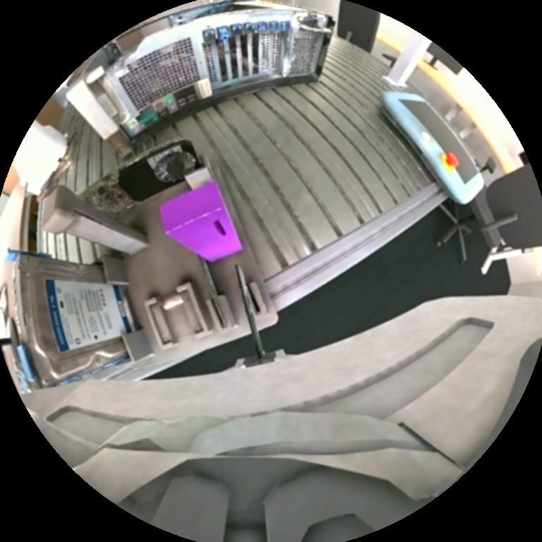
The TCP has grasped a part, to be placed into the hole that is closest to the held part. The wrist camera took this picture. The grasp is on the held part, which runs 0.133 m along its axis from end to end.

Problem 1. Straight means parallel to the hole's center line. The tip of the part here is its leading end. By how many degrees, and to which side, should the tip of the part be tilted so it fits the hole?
8.1° to the left

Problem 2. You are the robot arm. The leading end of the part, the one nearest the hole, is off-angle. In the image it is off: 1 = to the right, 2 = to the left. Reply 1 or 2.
1

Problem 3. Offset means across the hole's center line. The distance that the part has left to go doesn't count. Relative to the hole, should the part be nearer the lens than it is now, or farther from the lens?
Nearer

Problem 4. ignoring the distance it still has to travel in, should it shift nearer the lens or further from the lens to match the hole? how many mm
nearer the lens, 3.2 mm
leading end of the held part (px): x=239, y=268
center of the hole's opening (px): x=220, y=229
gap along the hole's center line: 30.7 mm
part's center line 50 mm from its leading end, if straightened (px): x=266, y=335
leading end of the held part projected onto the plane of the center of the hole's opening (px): x=224, y=229
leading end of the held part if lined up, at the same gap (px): x=235, y=269
